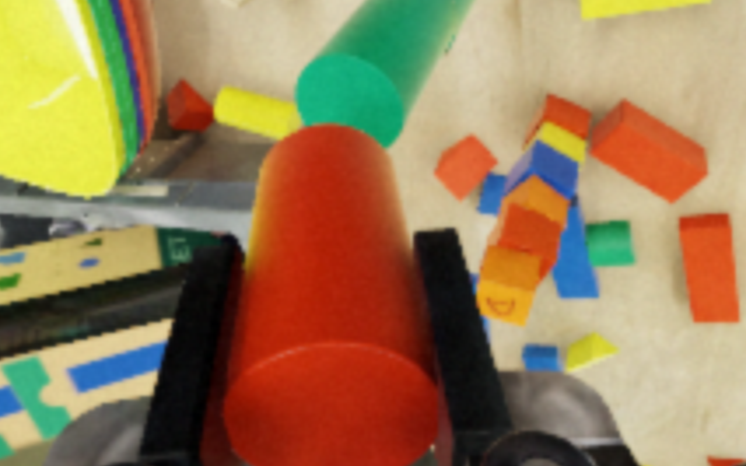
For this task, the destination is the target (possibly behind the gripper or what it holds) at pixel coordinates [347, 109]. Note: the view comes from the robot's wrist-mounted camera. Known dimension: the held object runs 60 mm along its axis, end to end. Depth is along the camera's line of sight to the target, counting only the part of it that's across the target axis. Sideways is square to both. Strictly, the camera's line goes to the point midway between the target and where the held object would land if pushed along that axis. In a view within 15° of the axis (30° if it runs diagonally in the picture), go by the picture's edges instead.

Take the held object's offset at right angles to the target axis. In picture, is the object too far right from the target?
Yes
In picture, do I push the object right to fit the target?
No
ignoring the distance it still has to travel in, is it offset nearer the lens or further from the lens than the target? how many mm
nearer the lens, 3 mm
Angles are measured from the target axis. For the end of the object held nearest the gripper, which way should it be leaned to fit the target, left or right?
left
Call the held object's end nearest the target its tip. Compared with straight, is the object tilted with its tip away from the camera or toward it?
It's tilted with its tip away from the camera.
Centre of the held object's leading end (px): (328, 184)
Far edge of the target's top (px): (323, 146)
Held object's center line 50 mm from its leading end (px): (332, 367)
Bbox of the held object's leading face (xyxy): [258, 122, 396, 240]
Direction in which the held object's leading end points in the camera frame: [-0.04, -0.55, 0.84]
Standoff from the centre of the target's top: 29 mm
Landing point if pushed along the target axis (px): (372, 113)
